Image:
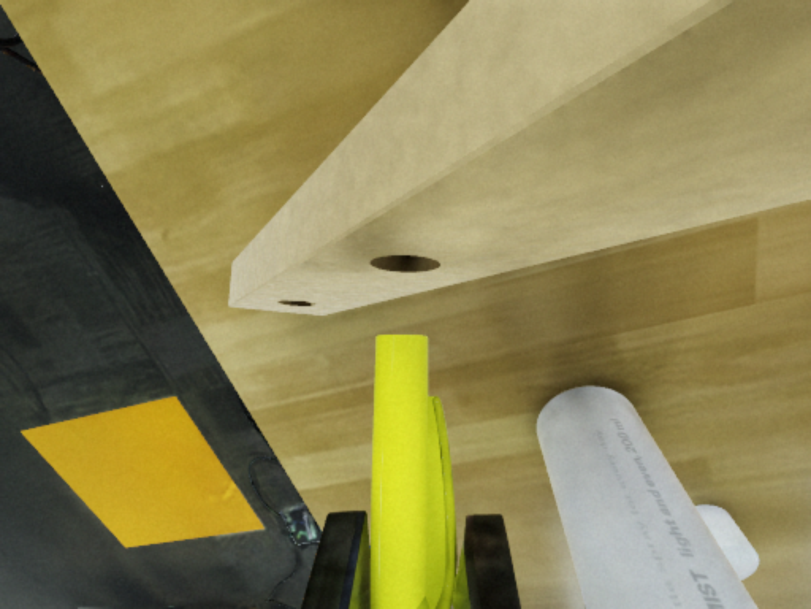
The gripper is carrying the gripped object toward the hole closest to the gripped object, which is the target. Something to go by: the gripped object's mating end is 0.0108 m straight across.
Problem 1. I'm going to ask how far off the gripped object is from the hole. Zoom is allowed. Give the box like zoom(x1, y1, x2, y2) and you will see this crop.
zoom(240, 170, 630, 560)
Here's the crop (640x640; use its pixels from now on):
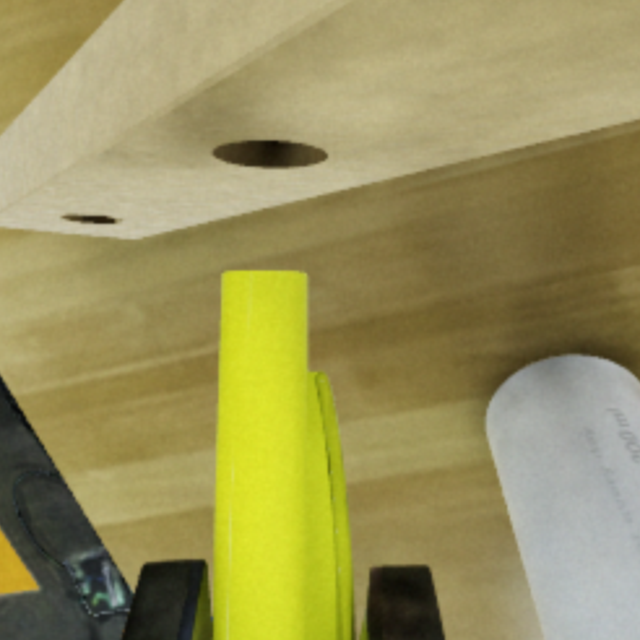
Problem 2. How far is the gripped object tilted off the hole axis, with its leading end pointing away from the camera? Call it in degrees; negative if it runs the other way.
-0.8
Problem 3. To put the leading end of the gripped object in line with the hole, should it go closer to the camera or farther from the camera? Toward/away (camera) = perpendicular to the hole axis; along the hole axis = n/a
closer
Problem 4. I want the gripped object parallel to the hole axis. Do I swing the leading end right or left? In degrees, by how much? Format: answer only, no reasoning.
1.4° right
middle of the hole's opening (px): (270, 155)
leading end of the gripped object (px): (264, 272)
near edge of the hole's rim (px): (270, 140)
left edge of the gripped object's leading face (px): (222, 272)
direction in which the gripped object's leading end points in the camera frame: [0.00, -0.99, 0.13]
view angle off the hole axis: 76.1°
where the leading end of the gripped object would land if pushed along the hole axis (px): (268, 164)
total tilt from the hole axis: 1.6°
